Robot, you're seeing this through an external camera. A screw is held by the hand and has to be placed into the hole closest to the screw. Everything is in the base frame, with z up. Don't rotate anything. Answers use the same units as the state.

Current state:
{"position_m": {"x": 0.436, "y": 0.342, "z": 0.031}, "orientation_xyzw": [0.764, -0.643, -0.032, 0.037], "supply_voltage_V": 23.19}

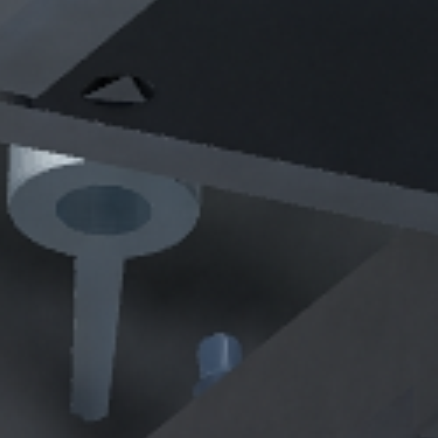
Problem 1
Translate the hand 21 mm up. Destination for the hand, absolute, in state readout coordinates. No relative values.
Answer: {"x": 0.436, "y": 0.342, "z": 0.052}
